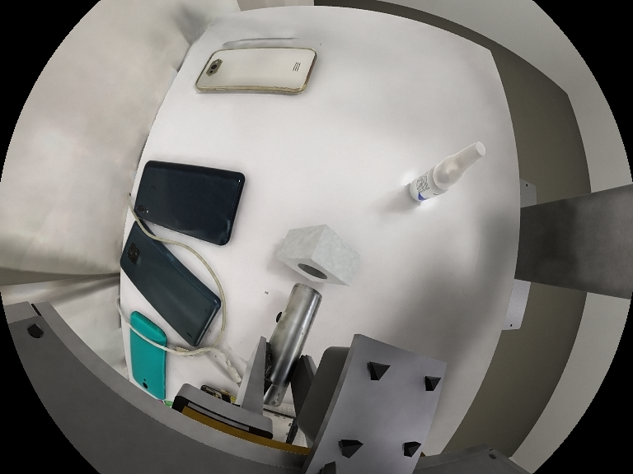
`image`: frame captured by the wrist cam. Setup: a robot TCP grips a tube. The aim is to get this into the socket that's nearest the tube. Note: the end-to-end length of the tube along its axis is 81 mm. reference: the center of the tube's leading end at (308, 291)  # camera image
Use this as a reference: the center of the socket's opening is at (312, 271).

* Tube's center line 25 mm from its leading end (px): (294, 323)
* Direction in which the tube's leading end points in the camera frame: [0.36, -0.76, 0.54]
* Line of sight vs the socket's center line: 76 deg
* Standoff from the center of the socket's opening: 14.4 mm
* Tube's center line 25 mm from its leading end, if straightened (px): (294, 324)
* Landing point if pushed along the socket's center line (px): (316, 273)

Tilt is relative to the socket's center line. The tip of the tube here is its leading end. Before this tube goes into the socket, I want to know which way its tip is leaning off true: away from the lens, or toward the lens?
Away from the lens

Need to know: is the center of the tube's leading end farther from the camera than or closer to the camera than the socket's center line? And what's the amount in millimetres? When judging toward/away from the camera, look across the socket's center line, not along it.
Hard to tell from this view: probably between 10.0 mm closer and 3.0 mm farther. I'd look again from closer, or from another side.
